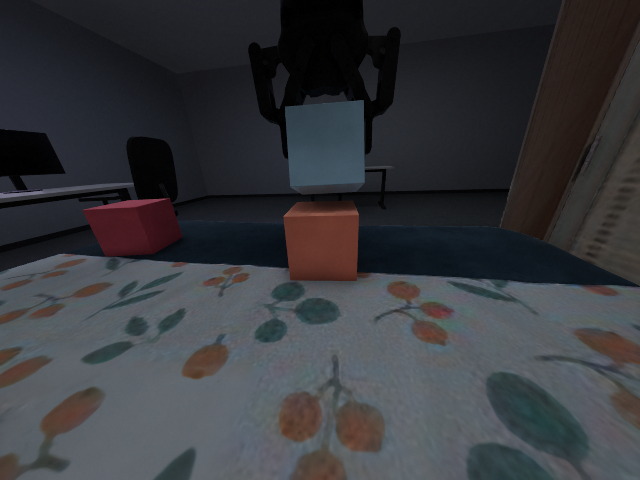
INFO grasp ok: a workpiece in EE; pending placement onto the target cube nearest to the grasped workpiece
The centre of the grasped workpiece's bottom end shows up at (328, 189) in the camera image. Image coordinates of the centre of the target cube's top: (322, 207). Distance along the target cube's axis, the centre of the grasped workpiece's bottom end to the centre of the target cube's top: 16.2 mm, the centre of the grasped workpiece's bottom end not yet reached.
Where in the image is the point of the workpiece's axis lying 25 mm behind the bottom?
(327, 166)
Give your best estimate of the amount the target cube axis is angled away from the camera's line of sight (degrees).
78
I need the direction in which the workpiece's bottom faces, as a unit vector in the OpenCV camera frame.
[0.04, 0.99, 0.13]
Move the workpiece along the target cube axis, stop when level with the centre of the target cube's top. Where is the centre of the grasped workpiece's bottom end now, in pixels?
(328, 204)
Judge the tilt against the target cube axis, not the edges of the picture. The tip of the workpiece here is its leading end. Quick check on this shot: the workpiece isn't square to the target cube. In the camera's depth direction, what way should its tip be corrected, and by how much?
Away from the camera, 14°
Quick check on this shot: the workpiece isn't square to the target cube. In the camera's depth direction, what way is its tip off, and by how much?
Toward the camera, 14°
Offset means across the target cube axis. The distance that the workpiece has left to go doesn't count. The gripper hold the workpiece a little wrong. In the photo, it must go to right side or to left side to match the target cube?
Left side
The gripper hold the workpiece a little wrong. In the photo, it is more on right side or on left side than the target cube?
Right side
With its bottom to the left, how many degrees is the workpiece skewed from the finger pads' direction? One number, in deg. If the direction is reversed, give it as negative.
0
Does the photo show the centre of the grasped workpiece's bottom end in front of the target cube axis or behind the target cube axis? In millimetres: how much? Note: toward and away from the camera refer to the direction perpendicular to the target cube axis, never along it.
Unclear from this view: probably between 5.0 mm in front and 16.0 mm behind. I'd look again from closer, or from another side.
